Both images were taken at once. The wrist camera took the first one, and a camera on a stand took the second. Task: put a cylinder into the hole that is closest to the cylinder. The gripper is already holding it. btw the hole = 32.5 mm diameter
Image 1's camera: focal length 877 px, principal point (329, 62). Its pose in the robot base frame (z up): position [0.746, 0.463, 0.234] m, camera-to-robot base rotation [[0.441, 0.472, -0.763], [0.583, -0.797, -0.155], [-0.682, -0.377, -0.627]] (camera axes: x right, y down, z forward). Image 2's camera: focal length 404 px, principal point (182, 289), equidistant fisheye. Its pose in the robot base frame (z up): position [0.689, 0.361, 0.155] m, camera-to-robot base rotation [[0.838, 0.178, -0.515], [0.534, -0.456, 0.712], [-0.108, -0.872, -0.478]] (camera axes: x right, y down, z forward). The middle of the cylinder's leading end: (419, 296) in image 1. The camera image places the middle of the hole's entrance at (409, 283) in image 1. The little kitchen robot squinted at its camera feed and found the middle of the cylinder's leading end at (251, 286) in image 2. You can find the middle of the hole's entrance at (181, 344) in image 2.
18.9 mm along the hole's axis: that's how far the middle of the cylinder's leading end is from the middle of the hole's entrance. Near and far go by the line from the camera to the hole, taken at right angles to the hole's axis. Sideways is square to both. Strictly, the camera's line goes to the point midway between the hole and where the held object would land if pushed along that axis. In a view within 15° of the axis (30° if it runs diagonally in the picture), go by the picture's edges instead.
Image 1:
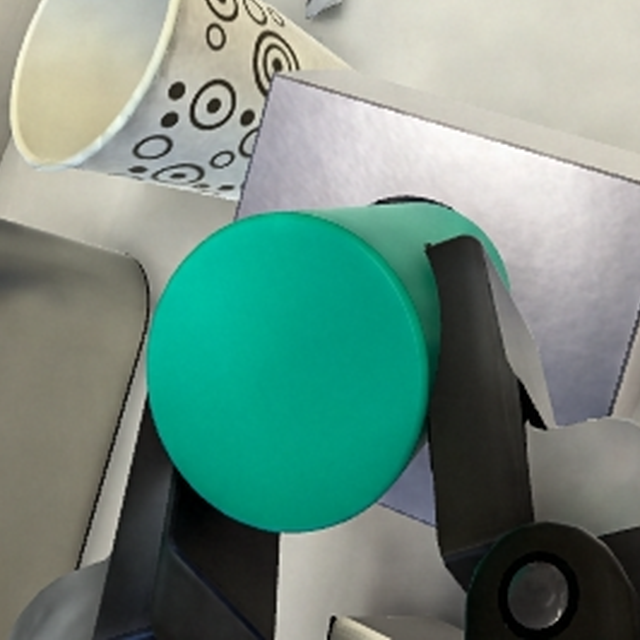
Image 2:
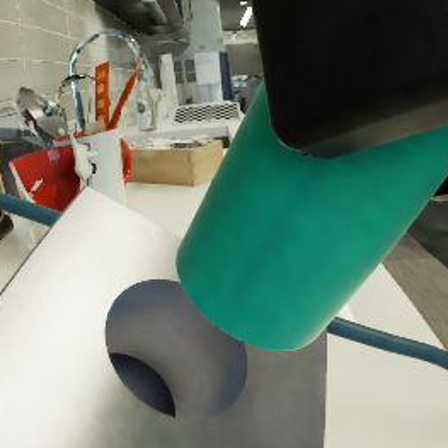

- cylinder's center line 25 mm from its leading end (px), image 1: (375, 316)
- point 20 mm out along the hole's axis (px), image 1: (388, 314)
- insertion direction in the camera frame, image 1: [0.25, -0.01, 0.97]
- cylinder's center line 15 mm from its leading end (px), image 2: (293, 221)
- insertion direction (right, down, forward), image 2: [-0.44, 0.56, 0.70]
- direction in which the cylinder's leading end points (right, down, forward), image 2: [-0.36, 0.69, 0.63]
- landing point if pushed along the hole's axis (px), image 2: (201, 337)
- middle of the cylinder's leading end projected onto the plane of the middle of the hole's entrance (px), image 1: (434, 269)
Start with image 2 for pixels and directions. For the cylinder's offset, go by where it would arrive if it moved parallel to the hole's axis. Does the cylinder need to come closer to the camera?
Yes.
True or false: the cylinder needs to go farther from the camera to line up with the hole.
False
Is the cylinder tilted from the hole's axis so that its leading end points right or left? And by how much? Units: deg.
9° right
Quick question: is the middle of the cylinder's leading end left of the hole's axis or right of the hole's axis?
right
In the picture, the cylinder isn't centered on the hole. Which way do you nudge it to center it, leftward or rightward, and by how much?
Leftward, 2.0 mm
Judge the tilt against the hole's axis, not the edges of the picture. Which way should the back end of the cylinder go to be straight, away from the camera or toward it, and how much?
Toward the camera, 3 degrees.
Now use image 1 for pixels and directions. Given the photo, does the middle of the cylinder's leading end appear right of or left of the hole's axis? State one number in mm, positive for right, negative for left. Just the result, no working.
2.6
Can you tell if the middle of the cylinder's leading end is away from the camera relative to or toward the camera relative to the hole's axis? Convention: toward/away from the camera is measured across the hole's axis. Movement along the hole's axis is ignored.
toward
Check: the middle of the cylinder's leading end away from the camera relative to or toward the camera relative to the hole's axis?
toward
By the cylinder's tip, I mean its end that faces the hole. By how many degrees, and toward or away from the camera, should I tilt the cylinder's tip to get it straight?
4 degrees, toward the camera.
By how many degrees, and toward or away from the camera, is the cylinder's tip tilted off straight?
4 degrees, away from the camera.
